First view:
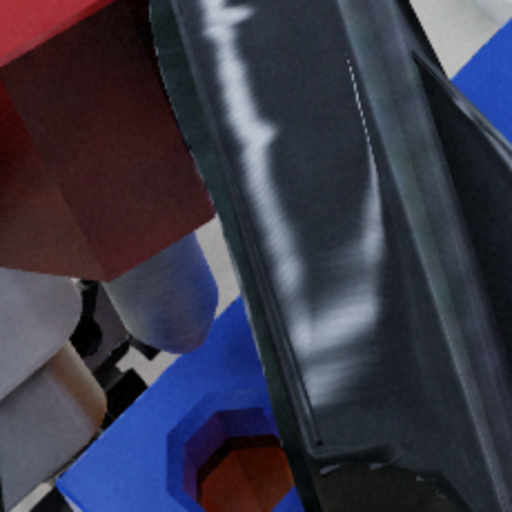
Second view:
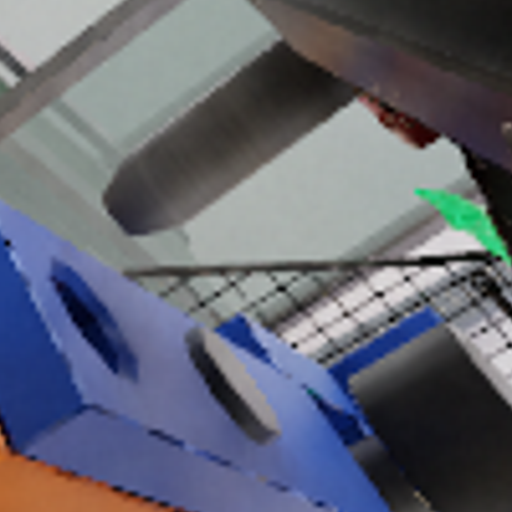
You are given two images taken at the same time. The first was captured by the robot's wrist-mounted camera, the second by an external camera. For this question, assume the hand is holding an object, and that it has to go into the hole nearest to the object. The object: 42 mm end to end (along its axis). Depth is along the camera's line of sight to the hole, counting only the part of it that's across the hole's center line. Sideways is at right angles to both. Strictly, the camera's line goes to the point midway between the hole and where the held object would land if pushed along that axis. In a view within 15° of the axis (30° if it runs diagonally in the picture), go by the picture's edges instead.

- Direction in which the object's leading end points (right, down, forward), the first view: [0.26, 0.63, 0.73]
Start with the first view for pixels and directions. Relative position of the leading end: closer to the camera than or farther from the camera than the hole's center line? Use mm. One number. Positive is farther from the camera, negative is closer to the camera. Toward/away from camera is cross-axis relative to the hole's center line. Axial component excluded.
+8.0
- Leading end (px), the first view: (182, 329)
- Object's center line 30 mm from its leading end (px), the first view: (58, 72)
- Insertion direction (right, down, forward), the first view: [0.24, 0.62, 0.75]
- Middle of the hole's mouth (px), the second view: (93, 318)
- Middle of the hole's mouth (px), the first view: (237, 457)
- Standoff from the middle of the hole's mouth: 5.2 mm
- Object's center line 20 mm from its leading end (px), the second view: (309, 73)
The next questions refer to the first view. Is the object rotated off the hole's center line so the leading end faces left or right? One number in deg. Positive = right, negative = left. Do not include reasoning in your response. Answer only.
+1
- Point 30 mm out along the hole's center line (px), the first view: (133, 232)
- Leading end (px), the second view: (116, 218)
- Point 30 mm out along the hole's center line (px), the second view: (423, 91)
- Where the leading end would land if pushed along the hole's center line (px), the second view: (69, 252)
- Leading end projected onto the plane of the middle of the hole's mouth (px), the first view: (198, 363)
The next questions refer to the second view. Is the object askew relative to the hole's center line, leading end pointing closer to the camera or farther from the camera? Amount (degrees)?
0 degrees
